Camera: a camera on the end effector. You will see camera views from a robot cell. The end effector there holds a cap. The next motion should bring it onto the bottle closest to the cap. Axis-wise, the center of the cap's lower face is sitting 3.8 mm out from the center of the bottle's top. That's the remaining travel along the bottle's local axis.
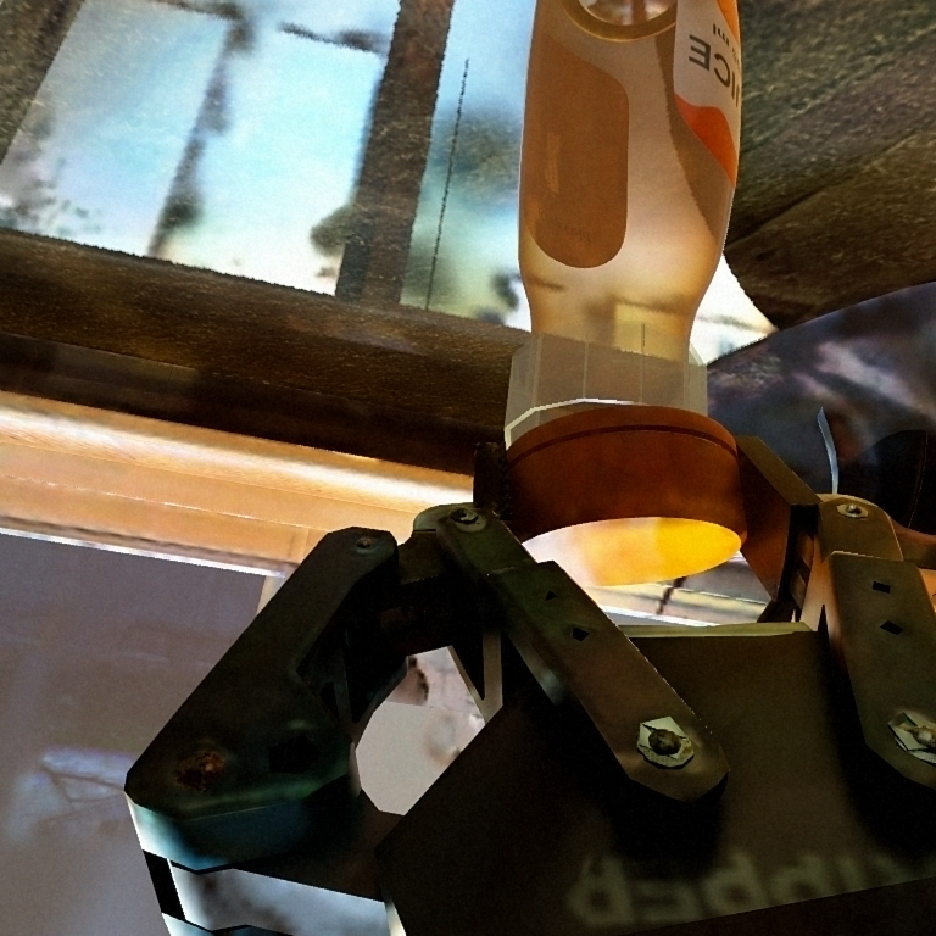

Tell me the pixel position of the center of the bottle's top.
(601, 447)
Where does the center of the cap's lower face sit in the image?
(613, 460)
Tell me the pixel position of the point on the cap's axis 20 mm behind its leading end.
(622, 540)
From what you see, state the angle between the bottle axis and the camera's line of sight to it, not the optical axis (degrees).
65 deg
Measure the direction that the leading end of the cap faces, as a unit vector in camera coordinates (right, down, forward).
[0.00, -0.90, 0.43]
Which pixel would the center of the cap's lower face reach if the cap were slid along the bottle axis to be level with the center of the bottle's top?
(614, 446)
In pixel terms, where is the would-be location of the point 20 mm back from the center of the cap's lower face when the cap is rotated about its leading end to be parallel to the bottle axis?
(610, 541)
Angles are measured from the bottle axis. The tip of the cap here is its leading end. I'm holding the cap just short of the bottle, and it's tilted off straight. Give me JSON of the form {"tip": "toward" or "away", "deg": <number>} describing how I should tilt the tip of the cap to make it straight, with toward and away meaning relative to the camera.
{"tip": "toward", "deg": 2}
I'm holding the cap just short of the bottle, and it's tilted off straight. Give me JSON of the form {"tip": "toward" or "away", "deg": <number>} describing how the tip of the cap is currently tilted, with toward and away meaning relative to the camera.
{"tip": "away", "deg": 2}
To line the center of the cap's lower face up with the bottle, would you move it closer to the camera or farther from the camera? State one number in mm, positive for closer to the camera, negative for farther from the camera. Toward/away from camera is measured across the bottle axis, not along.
-0.8
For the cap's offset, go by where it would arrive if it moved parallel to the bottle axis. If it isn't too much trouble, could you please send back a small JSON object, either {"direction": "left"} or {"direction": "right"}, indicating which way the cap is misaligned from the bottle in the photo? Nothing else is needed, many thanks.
{"direction": "right"}
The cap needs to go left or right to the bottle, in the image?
Left
